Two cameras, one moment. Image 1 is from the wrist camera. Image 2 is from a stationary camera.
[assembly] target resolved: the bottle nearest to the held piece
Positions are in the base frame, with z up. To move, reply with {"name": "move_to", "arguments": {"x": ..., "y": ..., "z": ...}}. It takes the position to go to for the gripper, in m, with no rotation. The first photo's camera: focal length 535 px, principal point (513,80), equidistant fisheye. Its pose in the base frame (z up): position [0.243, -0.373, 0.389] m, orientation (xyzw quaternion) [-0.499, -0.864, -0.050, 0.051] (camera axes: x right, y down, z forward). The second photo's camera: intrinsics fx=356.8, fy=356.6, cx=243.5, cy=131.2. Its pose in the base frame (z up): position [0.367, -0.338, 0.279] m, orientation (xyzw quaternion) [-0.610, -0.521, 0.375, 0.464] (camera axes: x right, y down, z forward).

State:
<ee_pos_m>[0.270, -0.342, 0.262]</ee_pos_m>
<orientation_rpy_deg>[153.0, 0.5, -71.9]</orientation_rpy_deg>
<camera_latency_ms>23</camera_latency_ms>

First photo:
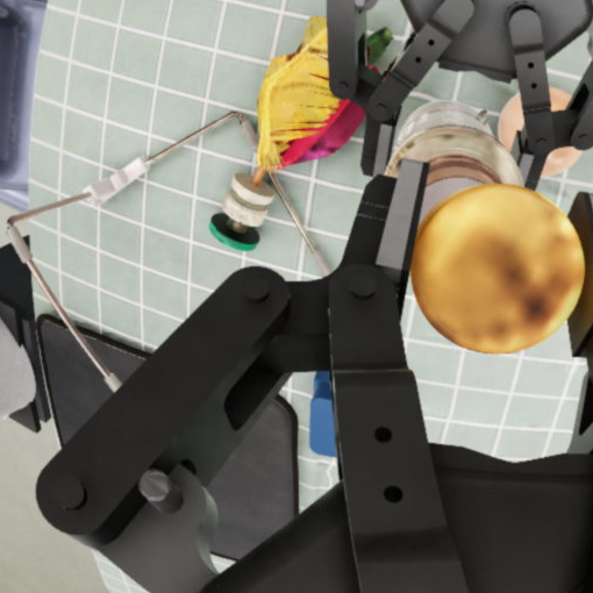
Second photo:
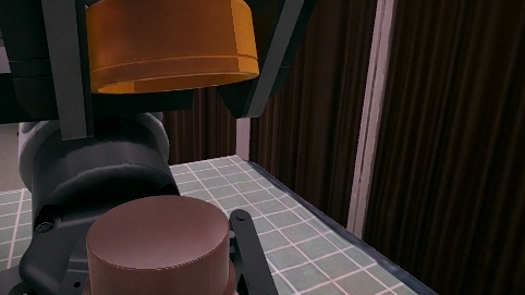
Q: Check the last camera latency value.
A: 23 ms
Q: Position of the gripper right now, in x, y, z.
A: [0.270, -0.342, 0.262]
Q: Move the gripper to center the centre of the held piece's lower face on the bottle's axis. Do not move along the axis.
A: {"name": "move_to", "arguments": {"x": 0.275, "y": -0.347, "z": 0.262}}
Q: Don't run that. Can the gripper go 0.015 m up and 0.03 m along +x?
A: {"name": "move_to", "arguments": {"x": 0.300, "y": -0.342, "z": 0.277}}
